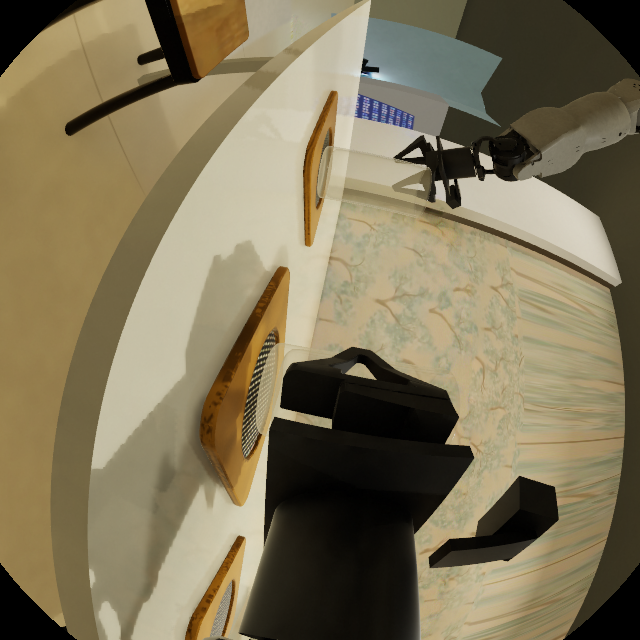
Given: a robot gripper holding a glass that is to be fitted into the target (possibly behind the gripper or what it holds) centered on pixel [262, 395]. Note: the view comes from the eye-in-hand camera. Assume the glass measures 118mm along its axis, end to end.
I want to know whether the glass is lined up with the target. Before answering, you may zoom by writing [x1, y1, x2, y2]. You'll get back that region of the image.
[120, 210, 380, 470]
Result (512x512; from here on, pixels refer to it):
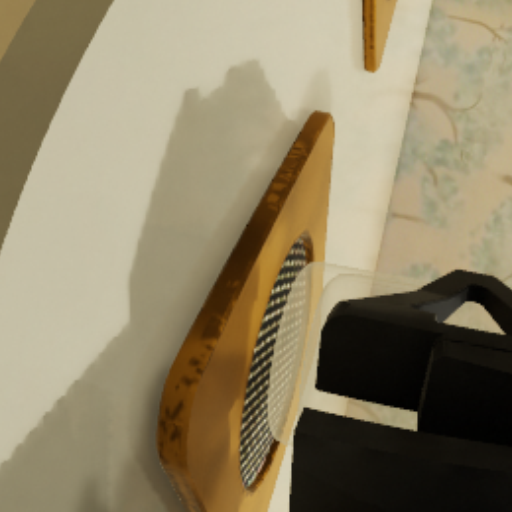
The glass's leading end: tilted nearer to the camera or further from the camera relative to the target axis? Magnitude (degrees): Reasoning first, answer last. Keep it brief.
If it were straight, the glass would be seen about 81° from end-on
It's seen about 80° from end-on
Its rear end leans 81 - 80 = 1° nearer to the camera, so its leading end points further from the camera
Final answer: 1° further
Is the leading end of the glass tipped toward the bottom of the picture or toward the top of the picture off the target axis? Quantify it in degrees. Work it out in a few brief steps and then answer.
Leading end at (290, 350)
10 mm back along its center line: (319, 356)
If it were straight, that would be at (319, 357)
The difference has a component of 0.6 px toward the top of the picture
At about 2.98 px/mm, that's 0.6 / 2.98 = 0.2 mm
Its rear end leans asin(0.2 / 10) = 1° that way, so its leading end points toward the bottom of the picture
Final answer: 1° down
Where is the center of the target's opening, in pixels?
(281, 364)
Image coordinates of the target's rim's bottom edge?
(255, 489)
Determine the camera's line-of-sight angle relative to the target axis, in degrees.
80
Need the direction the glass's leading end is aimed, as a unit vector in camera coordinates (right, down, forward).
[-0.98, -0.17, 0.04]
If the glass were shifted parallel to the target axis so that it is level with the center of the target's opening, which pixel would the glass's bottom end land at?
(275, 347)
